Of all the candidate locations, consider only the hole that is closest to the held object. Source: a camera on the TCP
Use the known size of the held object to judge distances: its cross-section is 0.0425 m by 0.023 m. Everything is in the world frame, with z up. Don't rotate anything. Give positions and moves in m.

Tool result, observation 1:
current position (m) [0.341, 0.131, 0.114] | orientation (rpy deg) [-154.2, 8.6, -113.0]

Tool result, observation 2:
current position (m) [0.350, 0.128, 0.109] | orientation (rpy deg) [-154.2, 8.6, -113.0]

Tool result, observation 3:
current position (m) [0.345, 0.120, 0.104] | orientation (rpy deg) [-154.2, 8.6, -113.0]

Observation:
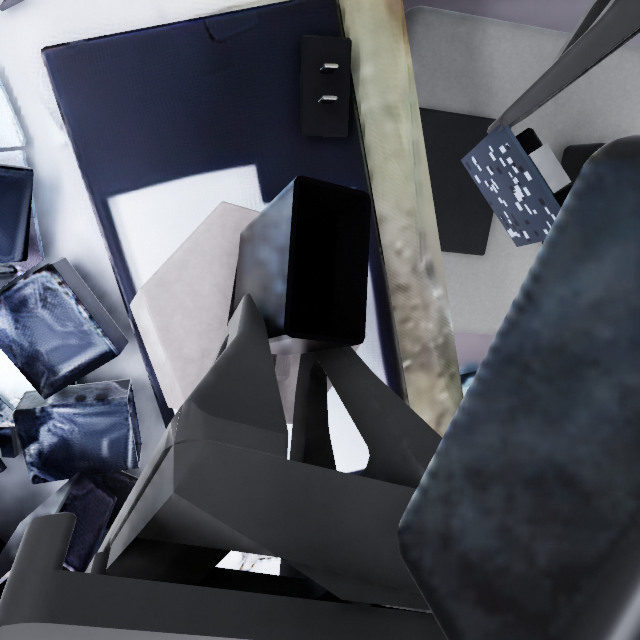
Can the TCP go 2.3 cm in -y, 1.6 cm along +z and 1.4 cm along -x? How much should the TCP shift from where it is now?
[-0.014, -0.023, 0.016]
